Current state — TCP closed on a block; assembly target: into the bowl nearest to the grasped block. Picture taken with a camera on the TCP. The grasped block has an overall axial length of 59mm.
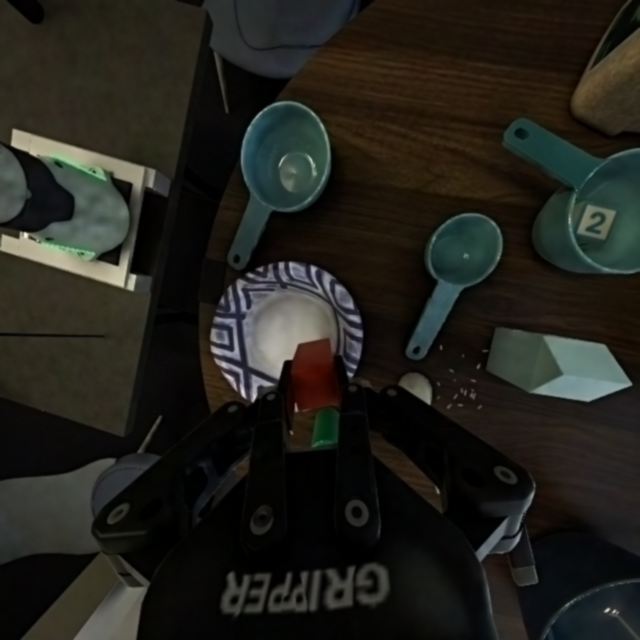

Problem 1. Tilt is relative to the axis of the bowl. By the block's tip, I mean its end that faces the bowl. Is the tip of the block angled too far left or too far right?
Too far left
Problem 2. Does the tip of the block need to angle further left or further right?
Further right
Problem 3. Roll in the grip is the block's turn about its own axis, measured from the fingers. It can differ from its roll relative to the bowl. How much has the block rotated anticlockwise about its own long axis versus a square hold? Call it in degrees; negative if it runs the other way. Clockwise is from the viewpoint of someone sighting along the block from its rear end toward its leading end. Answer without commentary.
+6.8
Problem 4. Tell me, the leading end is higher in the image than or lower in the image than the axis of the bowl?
Lower
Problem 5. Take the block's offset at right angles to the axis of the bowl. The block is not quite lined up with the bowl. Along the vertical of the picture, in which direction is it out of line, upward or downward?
Downward
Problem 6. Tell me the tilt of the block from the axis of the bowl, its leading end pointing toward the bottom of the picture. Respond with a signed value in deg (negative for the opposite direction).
-4.8
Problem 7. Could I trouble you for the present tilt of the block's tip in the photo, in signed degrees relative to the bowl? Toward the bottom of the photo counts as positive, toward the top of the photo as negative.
-4.8°
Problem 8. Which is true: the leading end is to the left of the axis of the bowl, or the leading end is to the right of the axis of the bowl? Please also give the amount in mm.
32.3 mm right
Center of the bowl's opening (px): (285, 340)
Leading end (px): (317, 355)
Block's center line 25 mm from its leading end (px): (316, 366)
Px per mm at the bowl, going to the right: 1.0
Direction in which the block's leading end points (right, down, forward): [0.01, -0.19, 0.98]
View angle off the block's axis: 20.5°
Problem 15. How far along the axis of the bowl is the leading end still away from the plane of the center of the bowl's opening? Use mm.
Can't tell exactly at this size: about 0 to 16 mm. A closer look would help.
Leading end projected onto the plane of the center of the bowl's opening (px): (318, 352)
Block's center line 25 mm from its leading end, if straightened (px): (314, 364)
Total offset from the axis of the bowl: 34.1 mm
